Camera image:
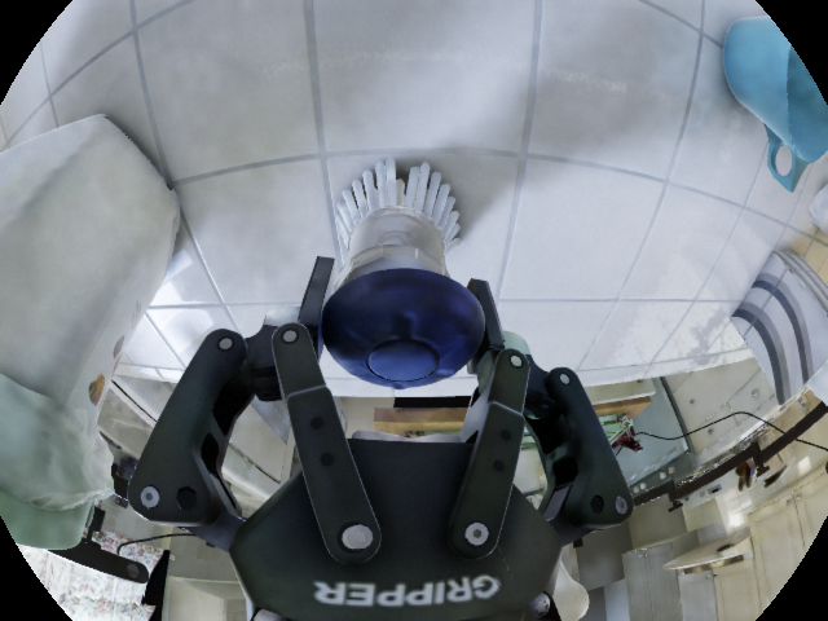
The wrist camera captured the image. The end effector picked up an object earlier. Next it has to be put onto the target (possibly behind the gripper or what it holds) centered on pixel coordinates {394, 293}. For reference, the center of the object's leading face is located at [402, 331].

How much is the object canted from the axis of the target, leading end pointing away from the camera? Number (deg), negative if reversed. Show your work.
Leading end at [402, 331]
10 mm back along its center line: [402, 353]
If it were straight, that would be at [402, 353]
The difference has a component of 0.2 px further from the camera
At about 1.78 px/mm, that's 0.2 / 1.78 = 0.1 mm
Its rear end leans asin(0.1 / 10) = 1° that way, so its leading end points nearer to the camera
=> -1
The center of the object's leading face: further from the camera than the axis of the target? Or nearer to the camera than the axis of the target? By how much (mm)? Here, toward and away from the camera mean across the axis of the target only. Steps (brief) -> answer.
Leading end at [402, 331], target at [394, 293]
Gap along the axis ≈ 28.5 mm
Pushed straight on, it lands at [403, 280]
Its miss has a component of 13.4 px nearer to the camera
Scale that way ≈ 1.75 px/mm
Offset = 13.4 / 1.75 = 7.7 mm
=> Nearer, 7.7 mm
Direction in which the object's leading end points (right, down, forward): [-0.03, -0.71, 0.70]
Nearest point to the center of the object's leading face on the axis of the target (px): [391, 344]
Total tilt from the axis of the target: 1°
